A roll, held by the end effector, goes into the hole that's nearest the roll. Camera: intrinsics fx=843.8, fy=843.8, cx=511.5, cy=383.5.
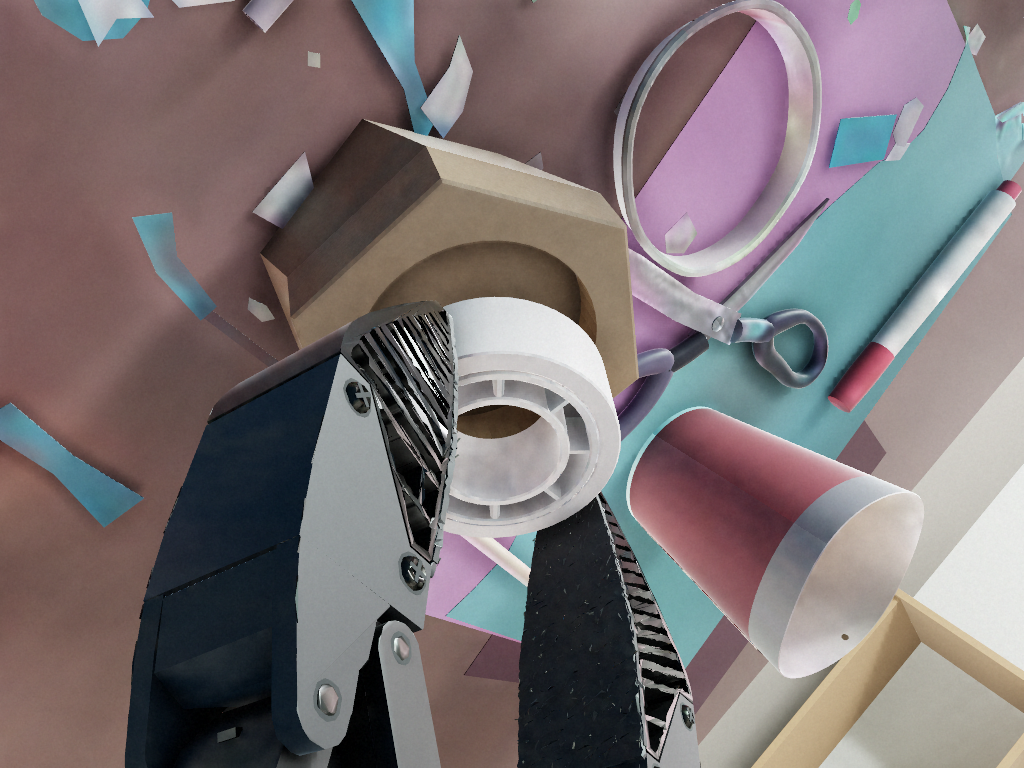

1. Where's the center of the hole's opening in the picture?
(480, 351)
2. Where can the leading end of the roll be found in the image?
(492, 393)
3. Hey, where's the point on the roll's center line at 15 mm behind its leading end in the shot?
(495, 437)
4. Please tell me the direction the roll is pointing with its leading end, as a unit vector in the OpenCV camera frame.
[-0.07, -0.61, 0.79]
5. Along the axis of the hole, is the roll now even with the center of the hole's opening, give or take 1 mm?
No
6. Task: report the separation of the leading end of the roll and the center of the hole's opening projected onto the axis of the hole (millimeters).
12.3 mm
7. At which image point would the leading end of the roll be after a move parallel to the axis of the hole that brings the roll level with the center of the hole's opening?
(480, 363)
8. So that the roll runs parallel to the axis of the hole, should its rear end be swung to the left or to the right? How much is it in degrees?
Right, 10°
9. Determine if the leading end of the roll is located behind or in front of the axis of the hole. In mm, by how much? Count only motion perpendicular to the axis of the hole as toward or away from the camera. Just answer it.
Behind, 3.3 mm
